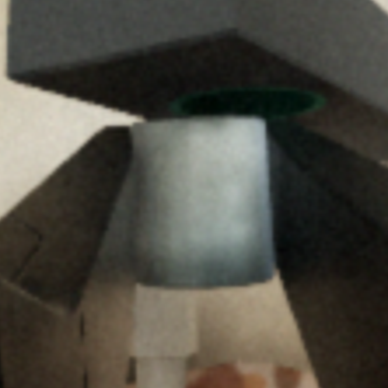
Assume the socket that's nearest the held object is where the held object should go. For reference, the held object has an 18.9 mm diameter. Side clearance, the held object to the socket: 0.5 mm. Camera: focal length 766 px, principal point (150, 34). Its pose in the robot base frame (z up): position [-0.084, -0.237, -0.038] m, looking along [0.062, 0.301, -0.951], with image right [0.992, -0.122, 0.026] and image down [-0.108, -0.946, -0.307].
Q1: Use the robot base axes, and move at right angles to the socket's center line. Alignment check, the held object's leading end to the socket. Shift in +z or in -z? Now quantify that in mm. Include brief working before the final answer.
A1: Move right ≈ 7.2 mm, along [0.99, -0.11, 0.12]
Move away from the camera ≈ 4.3 mm, along [0.12, -0.01, -0.99]
z: 7.2 × 0.12 + 4.3 × -0.99 = -3.4 mm
So: -z, 3.4 mm

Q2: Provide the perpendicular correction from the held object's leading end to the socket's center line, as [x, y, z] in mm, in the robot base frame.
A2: [7.6, -0.8, -3.4]

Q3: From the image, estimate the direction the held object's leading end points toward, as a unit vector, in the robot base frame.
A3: [0.08, 0.99, 0.10]

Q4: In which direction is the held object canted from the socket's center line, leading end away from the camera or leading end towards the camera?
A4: towards

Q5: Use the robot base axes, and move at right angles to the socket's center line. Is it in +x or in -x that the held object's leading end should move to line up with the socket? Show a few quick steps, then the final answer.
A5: Move right ≈ 7.2 mm, along [0.99, -0.11, 0.12]
Move away from the camera ≈ 4.3 mm, along [0.12, -0.01, -0.99]
x: 7.2 × 0.99 + 4.3 × 0.12 = 7.6 mm
So: +x

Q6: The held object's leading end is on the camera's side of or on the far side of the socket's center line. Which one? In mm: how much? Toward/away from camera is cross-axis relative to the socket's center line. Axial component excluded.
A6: Unclear from this view: probably between 6.0 mm to the camera's side and 5.0 mm to the far side. A closer look or another angle would help.

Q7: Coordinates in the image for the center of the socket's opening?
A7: (246, 105)

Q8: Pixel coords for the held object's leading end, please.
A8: (196, 121)

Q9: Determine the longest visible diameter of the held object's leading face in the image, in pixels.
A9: 136 px

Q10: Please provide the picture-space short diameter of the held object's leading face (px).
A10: 13 px

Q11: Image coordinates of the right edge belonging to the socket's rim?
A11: (316, 103)

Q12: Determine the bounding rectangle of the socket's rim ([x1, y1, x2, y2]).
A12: [178, 89, 316, 119]

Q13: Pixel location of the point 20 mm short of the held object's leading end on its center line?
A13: (203, 270)

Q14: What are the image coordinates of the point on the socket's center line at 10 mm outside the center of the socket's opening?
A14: (250, 174)

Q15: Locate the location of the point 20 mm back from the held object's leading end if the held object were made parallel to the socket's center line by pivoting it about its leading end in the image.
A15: (201, 270)

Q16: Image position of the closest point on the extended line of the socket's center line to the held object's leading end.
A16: (247, 125)

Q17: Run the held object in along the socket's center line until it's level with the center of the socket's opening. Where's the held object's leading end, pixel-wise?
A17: (196, 100)
